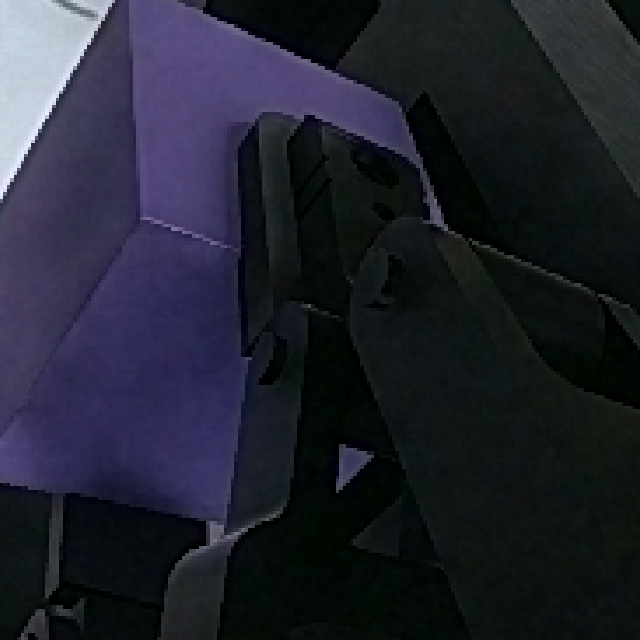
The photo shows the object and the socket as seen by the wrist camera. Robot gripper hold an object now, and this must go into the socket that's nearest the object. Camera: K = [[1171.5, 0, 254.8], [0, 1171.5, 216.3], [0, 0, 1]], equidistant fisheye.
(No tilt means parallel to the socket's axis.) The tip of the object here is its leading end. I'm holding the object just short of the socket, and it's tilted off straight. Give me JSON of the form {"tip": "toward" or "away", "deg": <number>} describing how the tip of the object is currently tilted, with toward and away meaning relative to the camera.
{"tip": "toward", "deg": 7}
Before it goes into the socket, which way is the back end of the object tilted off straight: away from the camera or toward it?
The back end is tilted 7° away from the camera.
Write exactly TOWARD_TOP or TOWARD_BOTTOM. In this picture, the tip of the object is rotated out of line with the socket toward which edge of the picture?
TOWARD_BOTTOM
